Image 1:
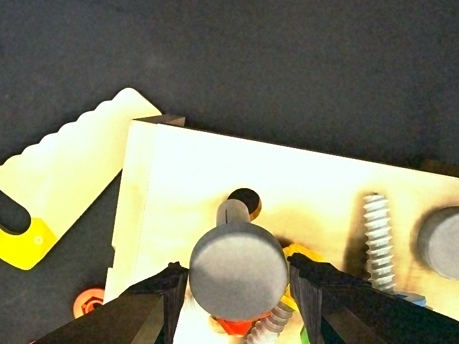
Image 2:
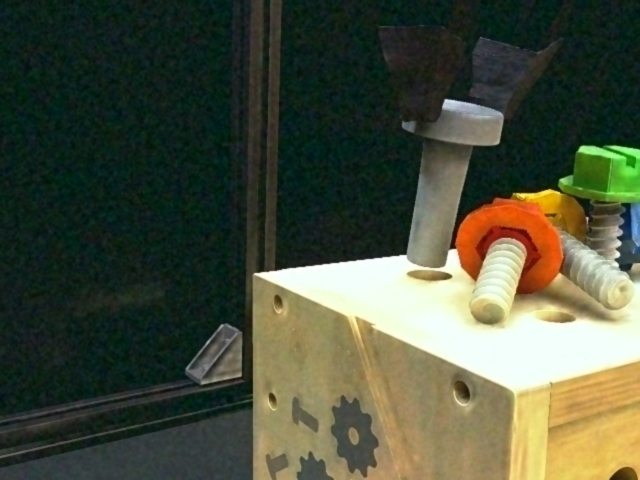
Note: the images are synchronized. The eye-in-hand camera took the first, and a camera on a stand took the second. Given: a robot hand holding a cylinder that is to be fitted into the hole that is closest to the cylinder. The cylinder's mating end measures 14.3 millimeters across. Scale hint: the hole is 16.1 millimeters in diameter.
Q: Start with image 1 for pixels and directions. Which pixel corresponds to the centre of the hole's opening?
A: [244, 205]
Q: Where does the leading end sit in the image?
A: [232, 213]
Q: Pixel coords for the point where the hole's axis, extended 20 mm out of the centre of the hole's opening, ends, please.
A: [246, 217]
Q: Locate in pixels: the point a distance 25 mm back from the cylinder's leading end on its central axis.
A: [234, 239]
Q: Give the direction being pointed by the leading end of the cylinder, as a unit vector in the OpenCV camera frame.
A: [-0.03, -0.30, 0.95]
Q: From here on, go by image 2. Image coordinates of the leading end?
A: [425, 261]
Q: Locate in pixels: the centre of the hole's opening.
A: [429, 274]
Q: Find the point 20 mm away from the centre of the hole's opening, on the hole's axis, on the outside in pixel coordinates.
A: [433, 219]
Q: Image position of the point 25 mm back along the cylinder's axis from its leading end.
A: [439, 192]
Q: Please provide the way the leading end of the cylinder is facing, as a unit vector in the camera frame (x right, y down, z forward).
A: [-0.14, 0.95, 0.29]
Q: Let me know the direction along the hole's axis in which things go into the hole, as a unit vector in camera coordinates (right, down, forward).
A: [-0.04, 0.98, 0.20]
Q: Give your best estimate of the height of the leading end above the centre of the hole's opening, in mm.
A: 6.1 mm
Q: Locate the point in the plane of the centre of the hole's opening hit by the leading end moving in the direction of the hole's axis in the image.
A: [424, 278]
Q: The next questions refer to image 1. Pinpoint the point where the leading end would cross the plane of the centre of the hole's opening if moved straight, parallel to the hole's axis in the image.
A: [232, 210]
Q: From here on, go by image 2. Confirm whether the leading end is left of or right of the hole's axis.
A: Left
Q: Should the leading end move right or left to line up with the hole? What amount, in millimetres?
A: Right, 1.6 mm
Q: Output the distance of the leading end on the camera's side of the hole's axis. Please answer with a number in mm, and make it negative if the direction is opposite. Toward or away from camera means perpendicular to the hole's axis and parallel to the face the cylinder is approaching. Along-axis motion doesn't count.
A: 5.6
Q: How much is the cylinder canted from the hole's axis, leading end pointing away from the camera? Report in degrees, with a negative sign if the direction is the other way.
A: 5
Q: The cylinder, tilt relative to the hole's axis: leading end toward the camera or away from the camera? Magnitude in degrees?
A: Away, 5°
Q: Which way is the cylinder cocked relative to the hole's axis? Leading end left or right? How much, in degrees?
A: Left, 7°
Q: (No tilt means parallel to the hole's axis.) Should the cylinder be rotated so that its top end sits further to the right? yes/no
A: no
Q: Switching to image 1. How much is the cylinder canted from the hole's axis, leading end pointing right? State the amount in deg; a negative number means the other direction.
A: 0
